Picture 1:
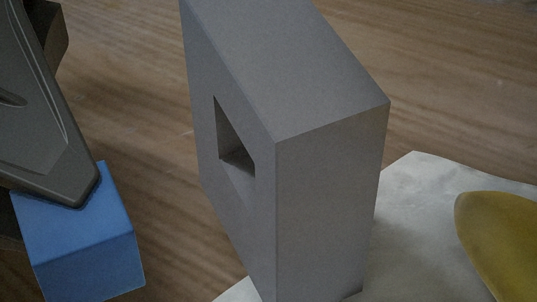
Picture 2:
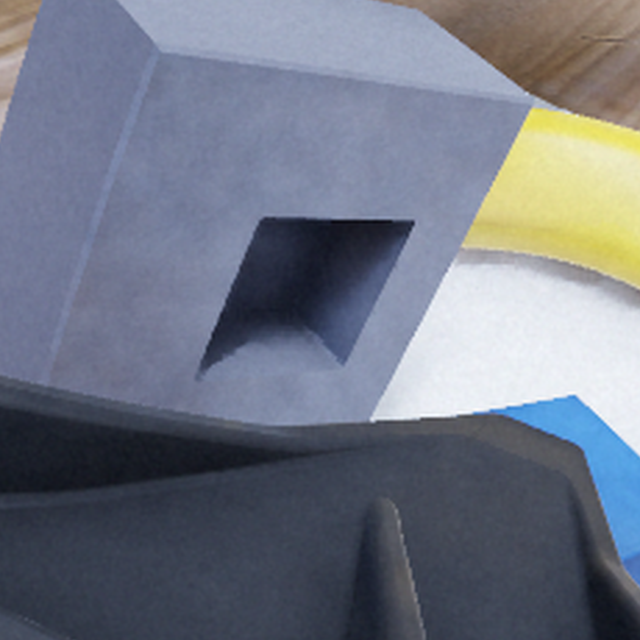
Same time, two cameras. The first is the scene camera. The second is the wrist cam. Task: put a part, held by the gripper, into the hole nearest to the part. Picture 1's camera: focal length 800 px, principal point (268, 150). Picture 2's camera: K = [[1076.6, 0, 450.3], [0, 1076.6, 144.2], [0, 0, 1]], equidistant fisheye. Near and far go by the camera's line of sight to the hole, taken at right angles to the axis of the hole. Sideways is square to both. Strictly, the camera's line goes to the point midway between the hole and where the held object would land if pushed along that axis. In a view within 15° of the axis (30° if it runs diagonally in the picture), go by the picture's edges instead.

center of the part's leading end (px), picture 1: (125, 222)
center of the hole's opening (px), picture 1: (235, 161)
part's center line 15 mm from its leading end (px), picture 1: (71, 241)
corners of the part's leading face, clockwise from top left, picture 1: (104, 158), (134, 230), (146, 285), (118, 216)
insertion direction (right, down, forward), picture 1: [0.91, -0.33, 0.27]
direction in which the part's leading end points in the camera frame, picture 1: [0.91, -0.31, 0.27]
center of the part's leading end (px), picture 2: (469, 478)
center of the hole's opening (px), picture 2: (305, 300)
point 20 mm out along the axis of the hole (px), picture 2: (386, 394)
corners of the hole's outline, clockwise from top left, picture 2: (260, 216), (416, 220), (343, 368), (192, 382)
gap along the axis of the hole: 34 mm
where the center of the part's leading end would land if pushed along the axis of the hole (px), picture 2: (325, 315)
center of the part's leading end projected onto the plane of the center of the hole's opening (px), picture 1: (242, 179)

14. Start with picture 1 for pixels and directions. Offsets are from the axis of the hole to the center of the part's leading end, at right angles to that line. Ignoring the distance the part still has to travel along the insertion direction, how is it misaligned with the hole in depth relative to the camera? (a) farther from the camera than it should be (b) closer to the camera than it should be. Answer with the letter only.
b

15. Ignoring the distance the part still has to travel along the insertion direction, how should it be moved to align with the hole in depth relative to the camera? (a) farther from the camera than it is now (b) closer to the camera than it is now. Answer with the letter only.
a

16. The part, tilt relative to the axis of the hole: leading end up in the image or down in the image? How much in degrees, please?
1 degree down

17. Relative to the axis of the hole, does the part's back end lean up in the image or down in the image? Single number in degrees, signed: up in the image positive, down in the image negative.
1

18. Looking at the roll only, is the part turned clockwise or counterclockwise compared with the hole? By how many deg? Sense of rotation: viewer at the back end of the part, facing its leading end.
0 degrees

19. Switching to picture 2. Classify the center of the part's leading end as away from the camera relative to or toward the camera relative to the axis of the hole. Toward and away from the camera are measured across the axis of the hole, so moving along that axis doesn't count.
away
